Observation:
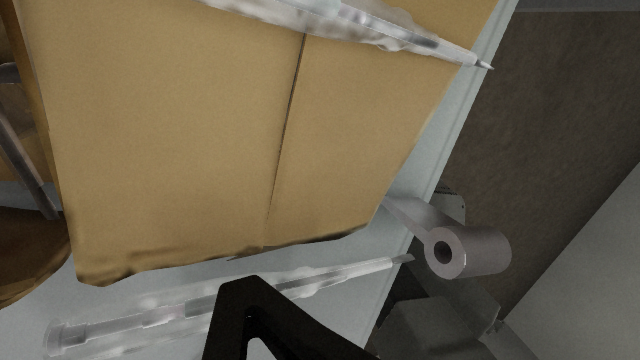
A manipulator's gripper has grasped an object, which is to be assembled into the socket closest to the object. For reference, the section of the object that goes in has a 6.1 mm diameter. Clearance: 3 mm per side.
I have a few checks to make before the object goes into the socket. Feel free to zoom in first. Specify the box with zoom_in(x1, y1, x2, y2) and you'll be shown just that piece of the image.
zoom_in(320, 190, 470, 340)
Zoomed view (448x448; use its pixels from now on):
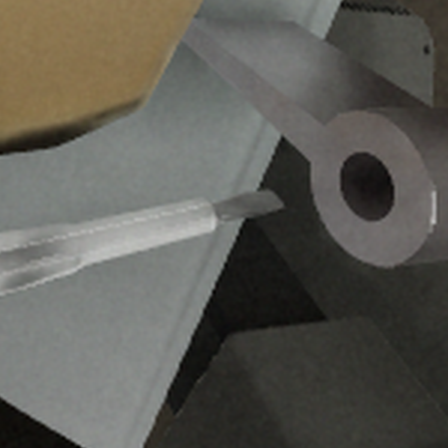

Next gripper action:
Tilt the object's back end 6° up in the image and 2° farther from the camera, pivoting on its leading end. Shift the object 9 mm closer to the camera. Then slide it straight in.

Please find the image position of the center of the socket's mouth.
(365, 186)

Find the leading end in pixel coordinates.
(276, 198)

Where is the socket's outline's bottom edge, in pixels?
(373, 221)

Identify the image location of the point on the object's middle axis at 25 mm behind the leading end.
(166, 224)

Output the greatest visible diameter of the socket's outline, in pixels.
72

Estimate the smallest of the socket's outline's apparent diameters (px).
52

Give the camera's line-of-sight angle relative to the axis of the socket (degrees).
44

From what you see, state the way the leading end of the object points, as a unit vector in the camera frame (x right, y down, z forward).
[0.90, -0.04, 0.44]

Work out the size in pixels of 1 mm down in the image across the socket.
5.9

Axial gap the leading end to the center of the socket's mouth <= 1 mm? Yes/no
no

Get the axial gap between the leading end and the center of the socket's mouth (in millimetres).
13

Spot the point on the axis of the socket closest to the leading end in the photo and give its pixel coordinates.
(309, 190)

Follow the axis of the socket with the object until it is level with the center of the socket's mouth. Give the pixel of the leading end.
(330, 193)
